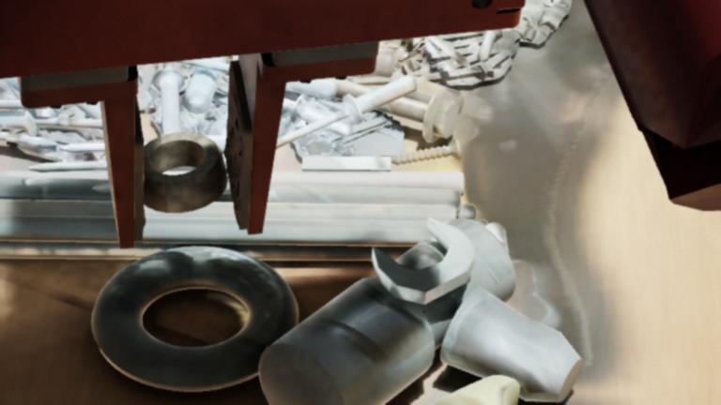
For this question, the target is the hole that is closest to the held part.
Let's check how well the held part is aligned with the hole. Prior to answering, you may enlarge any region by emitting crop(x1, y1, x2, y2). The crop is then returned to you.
crop(10, 65, 350, 405)
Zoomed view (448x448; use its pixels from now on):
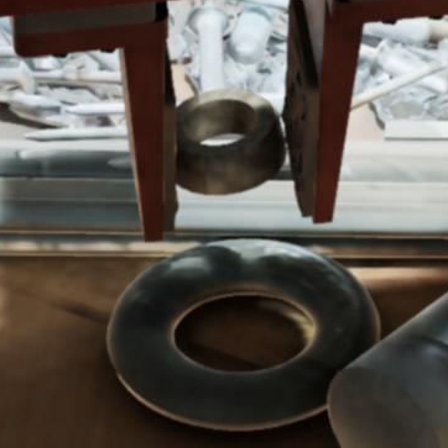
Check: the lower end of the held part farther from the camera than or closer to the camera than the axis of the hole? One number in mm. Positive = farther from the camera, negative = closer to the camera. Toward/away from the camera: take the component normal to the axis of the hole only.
7
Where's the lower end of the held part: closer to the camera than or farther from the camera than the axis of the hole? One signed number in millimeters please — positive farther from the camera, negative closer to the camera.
7
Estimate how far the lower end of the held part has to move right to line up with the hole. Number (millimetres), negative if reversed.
2
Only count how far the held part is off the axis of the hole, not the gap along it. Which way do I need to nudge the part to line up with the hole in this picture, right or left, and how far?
Right, 2 mm
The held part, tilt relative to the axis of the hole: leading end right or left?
Right
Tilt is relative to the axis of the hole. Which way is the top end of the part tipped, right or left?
It's tipped left.
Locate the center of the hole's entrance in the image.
(242, 313)
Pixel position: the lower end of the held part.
(225, 157)
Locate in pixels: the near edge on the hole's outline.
(246, 371)
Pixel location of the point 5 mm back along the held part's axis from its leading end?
(222, 135)
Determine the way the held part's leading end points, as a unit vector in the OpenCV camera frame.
[0.09, 0.78, 0.62]
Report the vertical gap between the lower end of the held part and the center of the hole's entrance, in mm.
33 mm
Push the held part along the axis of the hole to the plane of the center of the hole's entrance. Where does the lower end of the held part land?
(233, 291)
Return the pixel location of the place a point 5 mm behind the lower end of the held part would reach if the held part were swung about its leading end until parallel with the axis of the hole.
(224, 135)
